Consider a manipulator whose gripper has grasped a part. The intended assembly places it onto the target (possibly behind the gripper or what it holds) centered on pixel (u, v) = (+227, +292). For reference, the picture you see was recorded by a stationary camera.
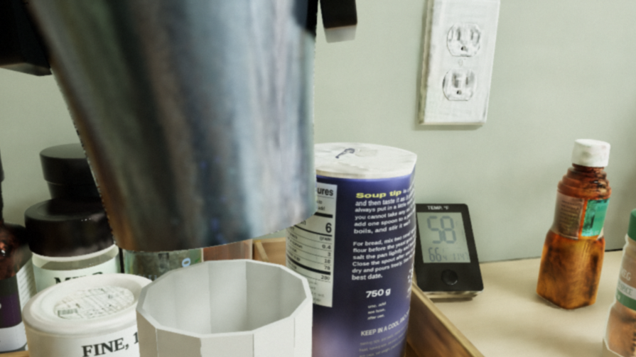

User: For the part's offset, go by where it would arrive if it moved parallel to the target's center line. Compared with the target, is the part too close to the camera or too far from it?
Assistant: Too far

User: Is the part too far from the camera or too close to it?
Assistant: Too far from the camera, by 3.0 mm.

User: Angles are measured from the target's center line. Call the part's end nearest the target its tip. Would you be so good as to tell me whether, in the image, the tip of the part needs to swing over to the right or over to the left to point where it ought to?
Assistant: It needs to swing 7.7° over to the left.

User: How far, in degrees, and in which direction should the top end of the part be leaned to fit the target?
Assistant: 7.7° to the right

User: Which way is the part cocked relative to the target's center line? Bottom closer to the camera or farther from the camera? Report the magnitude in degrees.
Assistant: 7.4° closer

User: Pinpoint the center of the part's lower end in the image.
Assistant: [219, 221]

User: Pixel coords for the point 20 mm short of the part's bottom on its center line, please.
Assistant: [205, 138]

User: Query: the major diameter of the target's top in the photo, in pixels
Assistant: 176

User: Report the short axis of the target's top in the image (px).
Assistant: 77

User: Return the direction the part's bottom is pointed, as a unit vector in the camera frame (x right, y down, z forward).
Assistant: [0.12, 0.97, 0.21]

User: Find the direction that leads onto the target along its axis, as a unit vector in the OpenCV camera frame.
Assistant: [-0.04, 0.95, 0.30]

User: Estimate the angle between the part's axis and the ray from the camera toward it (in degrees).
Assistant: 78.1

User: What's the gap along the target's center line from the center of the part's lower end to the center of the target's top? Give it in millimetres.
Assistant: 17.6 mm

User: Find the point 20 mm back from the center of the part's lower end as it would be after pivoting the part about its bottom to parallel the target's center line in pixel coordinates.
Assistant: [217, 139]

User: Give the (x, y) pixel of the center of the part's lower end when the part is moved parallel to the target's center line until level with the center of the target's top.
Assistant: [222, 287]

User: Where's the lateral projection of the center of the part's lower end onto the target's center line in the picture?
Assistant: [224, 225]
